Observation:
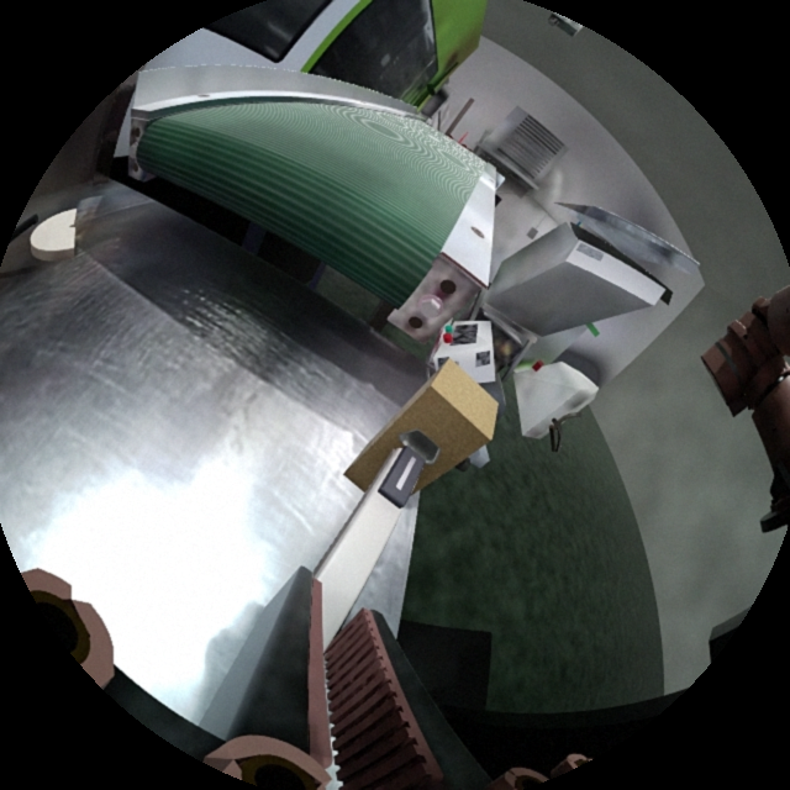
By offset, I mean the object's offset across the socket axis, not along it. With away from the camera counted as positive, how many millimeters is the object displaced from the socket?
5.1 mm

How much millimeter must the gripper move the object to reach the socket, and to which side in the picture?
1.6 mm to the right

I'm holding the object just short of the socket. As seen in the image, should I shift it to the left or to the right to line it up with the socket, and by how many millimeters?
To the right, 1.6 mm
